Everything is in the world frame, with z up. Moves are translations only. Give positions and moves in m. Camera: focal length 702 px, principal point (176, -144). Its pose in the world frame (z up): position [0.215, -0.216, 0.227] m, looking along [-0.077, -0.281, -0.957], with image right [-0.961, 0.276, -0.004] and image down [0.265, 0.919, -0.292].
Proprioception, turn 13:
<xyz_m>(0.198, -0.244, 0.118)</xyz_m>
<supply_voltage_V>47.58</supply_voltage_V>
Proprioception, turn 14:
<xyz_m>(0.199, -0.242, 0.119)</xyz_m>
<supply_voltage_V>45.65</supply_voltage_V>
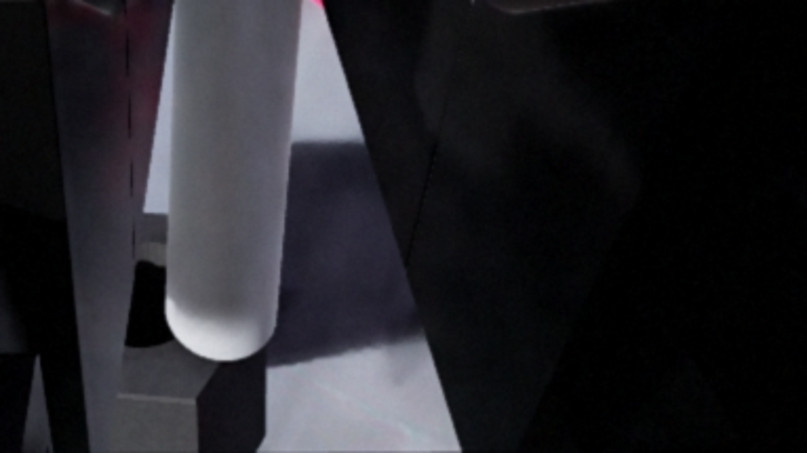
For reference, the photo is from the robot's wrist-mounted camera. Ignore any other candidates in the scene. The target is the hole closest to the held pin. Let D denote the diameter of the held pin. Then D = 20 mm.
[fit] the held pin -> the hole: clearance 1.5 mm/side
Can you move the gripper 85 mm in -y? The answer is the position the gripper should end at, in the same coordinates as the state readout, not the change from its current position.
(0.199, -0.327, 0.119)
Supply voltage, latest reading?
45.65 V
